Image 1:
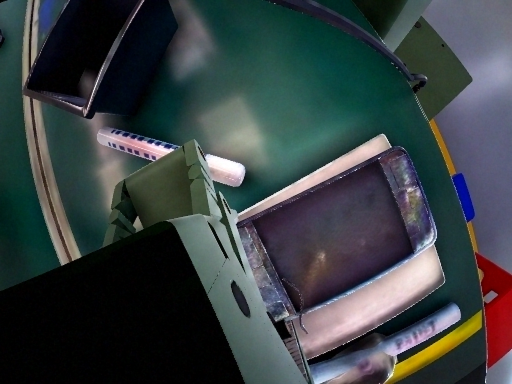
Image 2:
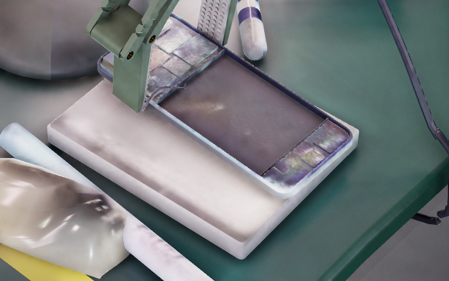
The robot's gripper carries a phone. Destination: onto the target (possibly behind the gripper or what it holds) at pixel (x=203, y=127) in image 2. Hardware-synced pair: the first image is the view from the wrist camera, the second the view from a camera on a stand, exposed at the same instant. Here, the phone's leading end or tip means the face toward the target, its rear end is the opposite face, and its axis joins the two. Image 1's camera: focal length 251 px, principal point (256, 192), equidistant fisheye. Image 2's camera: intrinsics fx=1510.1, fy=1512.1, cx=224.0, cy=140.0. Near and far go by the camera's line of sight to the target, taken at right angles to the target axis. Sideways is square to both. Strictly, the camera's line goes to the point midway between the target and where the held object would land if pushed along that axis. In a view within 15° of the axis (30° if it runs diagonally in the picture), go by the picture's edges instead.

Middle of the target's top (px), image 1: (327, 271)
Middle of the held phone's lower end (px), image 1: (315, 249)
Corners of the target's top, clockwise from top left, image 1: (182, 244), (384, 132), (446, 282), (267, 375)
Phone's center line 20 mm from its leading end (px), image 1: (321, 256)
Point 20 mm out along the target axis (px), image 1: (332, 282)
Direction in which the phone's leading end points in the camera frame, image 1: [0.08, 0.00, 1.00]
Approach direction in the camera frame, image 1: [0.12, -0.02, 0.99]
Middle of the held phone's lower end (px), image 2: (222, 104)
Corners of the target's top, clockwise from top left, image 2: (45, 125), (169, 24), (360, 129), (242, 246)
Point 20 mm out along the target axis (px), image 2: (204, 106)
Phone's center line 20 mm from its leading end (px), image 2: (224, 83)
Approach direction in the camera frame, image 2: [-0.03, 0.69, 0.72]
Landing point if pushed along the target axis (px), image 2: (222, 111)
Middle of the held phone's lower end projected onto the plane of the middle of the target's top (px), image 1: (314, 247)
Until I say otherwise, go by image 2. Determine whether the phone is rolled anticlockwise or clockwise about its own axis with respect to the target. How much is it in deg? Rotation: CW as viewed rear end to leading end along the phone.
Clockwise, 3°
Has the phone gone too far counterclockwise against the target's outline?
No
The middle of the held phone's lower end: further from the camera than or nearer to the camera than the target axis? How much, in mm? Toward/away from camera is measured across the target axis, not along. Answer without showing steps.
Further, 16.1 mm
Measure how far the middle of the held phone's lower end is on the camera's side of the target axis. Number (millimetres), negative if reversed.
-16.1
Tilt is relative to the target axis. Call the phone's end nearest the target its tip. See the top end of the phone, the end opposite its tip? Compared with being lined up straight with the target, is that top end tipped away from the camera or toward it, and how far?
Toward the camera, 2 degrees.
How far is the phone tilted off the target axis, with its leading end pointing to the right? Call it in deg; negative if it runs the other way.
-2
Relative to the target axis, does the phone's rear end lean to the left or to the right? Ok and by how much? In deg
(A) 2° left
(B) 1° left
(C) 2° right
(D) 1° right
C
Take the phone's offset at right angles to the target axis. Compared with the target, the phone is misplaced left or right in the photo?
Right
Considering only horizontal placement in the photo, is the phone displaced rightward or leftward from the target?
It's displaced rightward.
